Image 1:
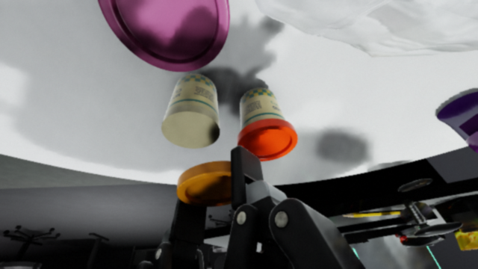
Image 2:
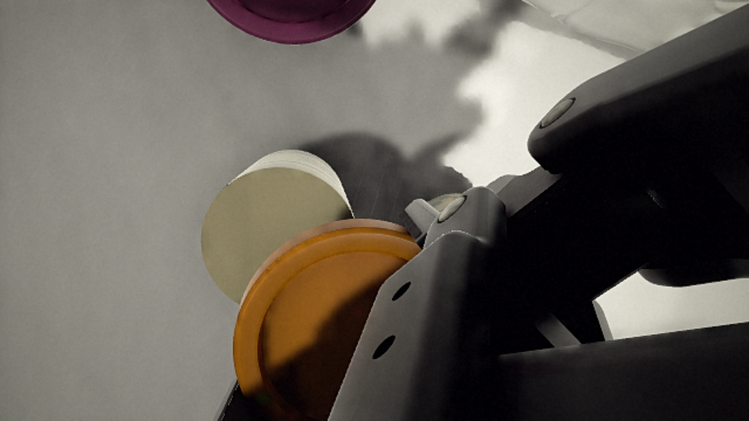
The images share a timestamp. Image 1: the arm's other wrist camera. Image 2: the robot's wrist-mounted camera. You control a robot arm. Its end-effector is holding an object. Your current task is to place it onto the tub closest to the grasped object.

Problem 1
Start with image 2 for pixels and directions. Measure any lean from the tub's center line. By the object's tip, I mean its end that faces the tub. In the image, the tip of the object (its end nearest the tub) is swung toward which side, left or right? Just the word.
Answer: left
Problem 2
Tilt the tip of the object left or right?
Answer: Right
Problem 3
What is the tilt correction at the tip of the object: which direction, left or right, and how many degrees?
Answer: Right, 4°
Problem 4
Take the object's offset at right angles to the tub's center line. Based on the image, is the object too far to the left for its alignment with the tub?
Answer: No
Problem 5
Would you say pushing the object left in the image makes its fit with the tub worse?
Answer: No
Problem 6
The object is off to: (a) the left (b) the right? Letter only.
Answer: b
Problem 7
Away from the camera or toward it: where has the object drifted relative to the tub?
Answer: Away from it
